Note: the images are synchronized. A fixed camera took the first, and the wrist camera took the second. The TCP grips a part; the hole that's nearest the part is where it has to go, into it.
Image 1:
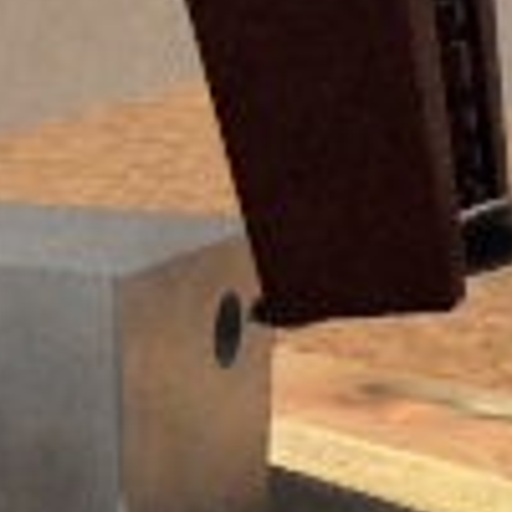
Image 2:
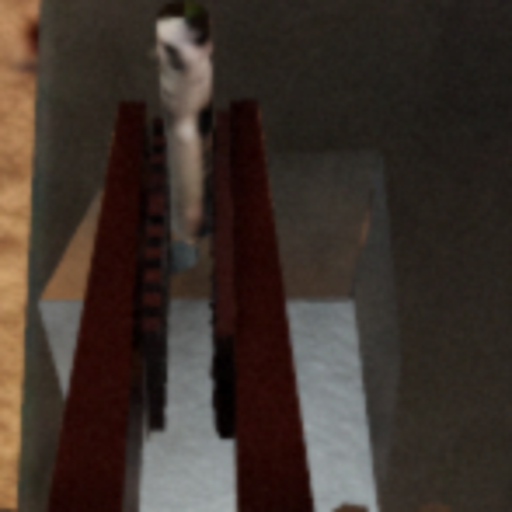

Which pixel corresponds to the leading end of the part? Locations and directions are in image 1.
(248, 315)

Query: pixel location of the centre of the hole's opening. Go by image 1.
(228, 331)

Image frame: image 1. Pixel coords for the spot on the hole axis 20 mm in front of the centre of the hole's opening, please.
(374, 346)

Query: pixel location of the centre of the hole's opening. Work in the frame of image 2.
(170, 257)

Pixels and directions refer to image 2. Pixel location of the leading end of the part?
(193, 243)

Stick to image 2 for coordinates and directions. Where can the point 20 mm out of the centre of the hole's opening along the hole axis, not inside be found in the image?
(148, 152)

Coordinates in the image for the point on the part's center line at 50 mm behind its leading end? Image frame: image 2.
(183, 25)

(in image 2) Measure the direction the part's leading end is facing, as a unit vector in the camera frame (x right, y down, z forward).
[0.01, 0.54, 0.84]

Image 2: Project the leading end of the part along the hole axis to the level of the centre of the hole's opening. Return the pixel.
(198, 268)

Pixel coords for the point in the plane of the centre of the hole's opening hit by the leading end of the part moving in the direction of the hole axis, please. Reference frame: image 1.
(212, 312)

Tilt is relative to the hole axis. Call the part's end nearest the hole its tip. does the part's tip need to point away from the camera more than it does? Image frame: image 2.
no

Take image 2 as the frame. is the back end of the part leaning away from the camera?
no

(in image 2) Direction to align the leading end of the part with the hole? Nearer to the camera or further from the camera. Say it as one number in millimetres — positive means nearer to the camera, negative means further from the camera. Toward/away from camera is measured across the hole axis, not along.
-5.2

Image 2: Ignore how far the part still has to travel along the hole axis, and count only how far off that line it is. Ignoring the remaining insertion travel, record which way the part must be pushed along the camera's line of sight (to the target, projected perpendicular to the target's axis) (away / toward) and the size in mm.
Away, 5.2 mm

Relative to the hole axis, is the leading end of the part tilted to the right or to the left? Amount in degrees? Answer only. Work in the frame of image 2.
left, 4 degrees

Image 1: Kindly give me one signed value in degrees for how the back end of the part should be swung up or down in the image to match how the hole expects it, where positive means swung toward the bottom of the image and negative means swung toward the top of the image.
+18°

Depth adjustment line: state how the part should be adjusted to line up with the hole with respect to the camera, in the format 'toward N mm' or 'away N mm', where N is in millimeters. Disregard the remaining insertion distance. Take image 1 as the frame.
away 6.3 mm

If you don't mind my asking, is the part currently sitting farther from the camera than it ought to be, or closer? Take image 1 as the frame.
closer
